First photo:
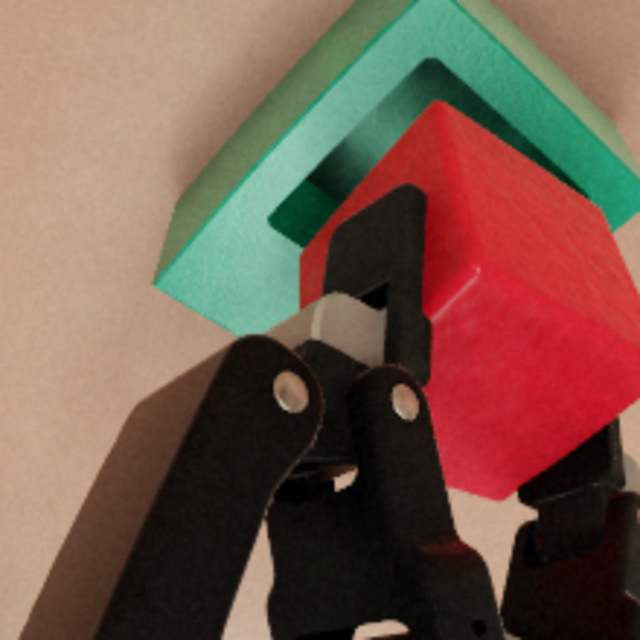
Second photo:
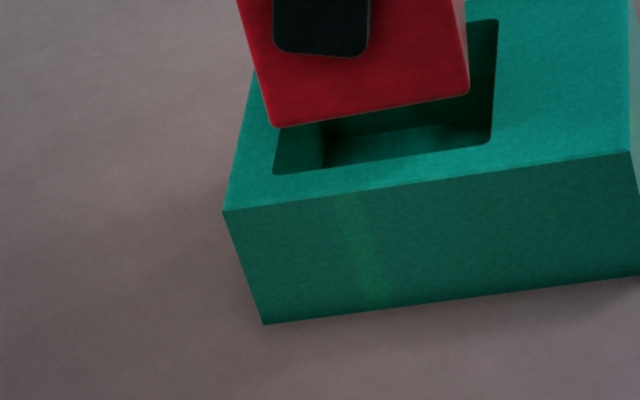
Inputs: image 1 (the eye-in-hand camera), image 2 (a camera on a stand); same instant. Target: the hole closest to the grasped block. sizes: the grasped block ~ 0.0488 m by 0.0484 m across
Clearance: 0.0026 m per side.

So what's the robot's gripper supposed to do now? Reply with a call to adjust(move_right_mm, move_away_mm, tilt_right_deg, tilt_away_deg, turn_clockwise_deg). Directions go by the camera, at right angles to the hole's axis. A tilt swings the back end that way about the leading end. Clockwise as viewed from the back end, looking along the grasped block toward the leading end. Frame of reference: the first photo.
adjust(-3.4, -0.4, -1, -4, 6)
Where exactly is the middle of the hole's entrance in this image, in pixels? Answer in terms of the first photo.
(431, 210)
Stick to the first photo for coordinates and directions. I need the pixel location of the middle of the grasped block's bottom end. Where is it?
(451, 229)
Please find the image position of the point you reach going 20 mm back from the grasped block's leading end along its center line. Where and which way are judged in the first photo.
(464, 292)
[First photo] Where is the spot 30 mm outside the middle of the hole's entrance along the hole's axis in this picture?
(446, 295)
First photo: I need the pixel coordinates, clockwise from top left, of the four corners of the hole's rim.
(430, 52), (595, 201), (434, 334), (263, 221)
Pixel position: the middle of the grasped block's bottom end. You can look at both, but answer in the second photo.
(371, 64)
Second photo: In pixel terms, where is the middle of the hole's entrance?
(388, 94)
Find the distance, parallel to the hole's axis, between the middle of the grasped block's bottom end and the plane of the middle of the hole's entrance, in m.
0.008 m
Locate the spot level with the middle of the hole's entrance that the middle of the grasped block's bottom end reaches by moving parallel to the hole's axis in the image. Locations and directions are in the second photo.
(379, 90)
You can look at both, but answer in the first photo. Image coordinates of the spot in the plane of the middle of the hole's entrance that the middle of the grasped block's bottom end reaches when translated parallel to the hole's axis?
(447, 208)
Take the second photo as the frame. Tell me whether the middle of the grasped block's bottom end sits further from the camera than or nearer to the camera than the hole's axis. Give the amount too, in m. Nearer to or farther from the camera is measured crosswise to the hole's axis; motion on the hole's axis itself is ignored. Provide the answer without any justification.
0.003 m further
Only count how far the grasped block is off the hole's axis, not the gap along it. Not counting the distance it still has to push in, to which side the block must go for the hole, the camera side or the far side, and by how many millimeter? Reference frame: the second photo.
To the camera side, 3 mm.
